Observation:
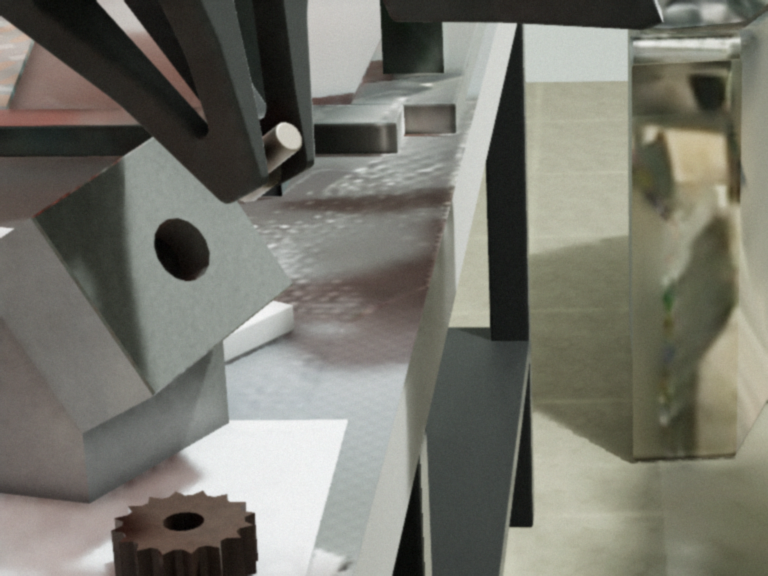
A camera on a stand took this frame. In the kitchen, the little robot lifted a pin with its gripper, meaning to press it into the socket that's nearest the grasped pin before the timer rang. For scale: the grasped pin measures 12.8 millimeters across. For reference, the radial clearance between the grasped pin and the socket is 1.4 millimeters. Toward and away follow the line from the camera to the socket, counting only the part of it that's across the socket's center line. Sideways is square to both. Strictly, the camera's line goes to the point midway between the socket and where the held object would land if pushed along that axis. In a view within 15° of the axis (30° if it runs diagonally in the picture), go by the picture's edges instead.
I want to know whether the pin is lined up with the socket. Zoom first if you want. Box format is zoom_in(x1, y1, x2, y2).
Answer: zoom_in(0, 20, 360, 380)
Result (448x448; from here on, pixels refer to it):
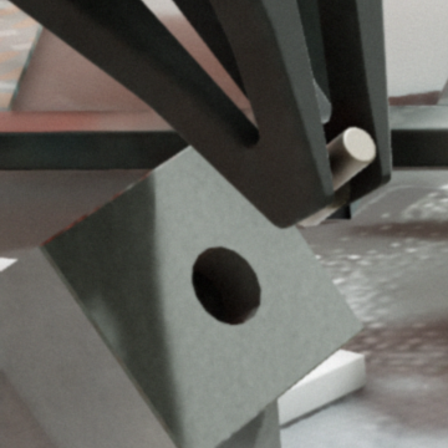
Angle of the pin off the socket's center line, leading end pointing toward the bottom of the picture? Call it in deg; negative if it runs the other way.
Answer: 5
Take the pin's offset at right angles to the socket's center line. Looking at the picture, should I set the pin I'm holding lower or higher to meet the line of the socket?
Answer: lower
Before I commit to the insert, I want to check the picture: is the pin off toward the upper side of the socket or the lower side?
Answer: It's off toward the upper side in the picture.
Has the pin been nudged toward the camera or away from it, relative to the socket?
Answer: Toward it
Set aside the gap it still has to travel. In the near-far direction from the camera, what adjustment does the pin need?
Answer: Move it farther from the camera.
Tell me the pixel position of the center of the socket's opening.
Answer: (226, 285)
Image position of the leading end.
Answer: (297, 194)
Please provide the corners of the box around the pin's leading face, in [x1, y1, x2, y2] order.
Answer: [267, 162, 327, 226]
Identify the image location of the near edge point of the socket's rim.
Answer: (199, 302)
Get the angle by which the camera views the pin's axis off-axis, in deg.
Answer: 44 degrees
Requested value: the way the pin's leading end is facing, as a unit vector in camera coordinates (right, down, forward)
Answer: [-0.59, 0.40, 0.70]
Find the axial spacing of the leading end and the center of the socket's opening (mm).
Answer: 35.0 mm
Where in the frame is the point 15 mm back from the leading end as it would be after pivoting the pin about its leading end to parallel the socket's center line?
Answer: (348, 162)
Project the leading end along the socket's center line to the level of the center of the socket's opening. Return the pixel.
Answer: (189, 262)
